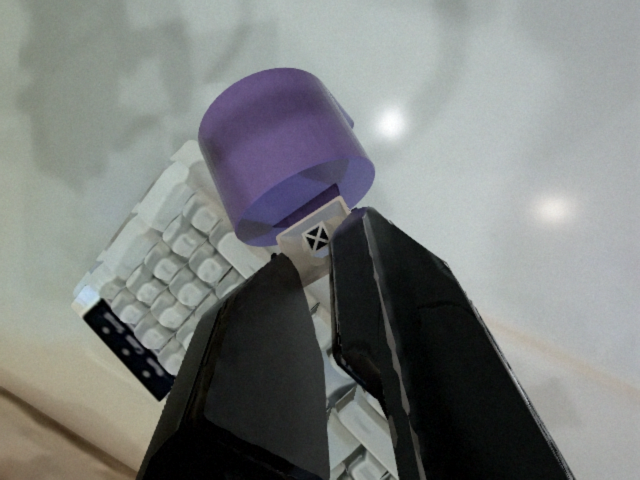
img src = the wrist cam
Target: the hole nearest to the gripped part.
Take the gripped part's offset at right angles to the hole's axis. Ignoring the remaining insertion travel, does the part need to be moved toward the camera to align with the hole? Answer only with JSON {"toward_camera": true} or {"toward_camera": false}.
{"toward_camera": false}
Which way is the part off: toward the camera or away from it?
Toward the camera, 2.9 mm.
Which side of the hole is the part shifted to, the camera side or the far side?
The camera side, 2.9 mm.
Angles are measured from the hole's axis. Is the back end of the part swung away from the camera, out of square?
No
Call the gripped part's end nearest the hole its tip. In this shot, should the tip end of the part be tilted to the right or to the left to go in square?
It should be tilted to the left.
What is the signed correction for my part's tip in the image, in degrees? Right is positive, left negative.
-2°
